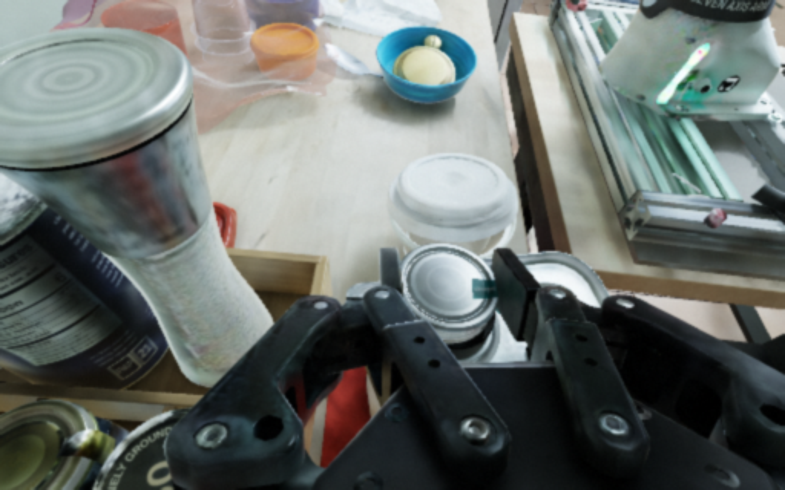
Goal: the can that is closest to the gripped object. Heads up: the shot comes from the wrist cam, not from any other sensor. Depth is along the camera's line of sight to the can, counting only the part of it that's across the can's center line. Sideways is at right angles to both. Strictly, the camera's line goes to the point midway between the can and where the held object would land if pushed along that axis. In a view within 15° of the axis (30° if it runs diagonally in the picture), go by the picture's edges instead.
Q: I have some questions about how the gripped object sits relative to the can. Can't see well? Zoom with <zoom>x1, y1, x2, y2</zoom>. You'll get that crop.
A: <zoom>350, 220, 520, 390</zoom>
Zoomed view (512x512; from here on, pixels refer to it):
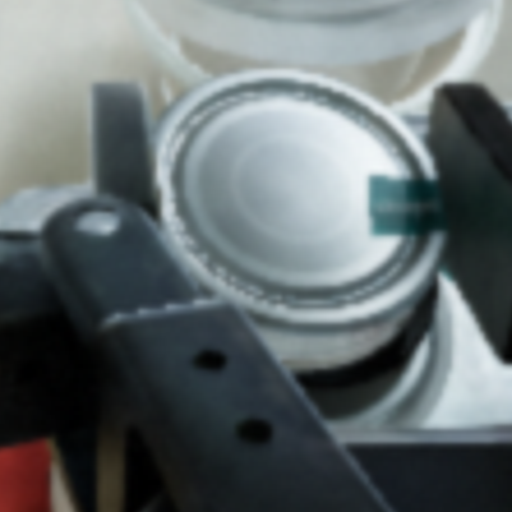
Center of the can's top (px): (308, 263)
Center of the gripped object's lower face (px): (276, 237)
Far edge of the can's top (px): (346, 162)
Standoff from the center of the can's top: 3.0 mm
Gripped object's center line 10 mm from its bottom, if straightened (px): (289, 201)
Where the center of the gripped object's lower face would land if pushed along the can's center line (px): (273, 247)

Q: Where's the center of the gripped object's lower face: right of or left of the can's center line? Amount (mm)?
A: Left, 5.5 mm

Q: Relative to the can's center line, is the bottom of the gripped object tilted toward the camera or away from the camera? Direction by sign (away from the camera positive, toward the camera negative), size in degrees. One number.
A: -2.5

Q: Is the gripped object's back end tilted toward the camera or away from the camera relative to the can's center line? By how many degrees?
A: Away, 2.5°

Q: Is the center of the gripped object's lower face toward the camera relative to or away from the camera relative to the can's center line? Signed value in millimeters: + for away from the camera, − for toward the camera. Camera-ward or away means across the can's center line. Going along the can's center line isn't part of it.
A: 0.2
